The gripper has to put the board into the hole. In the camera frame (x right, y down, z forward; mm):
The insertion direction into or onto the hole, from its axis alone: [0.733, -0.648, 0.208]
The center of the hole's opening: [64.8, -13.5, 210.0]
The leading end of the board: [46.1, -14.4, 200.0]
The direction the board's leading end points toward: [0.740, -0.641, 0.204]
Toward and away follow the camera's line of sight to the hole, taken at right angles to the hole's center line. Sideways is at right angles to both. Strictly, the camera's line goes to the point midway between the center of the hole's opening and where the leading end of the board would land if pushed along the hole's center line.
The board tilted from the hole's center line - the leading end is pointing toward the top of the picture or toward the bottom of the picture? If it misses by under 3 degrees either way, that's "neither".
neither

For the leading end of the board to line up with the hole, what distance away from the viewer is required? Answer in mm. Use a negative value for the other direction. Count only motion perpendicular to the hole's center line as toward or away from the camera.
8.8

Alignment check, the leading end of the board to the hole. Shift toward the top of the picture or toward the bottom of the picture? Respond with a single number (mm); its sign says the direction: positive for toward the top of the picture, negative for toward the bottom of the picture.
-12.0
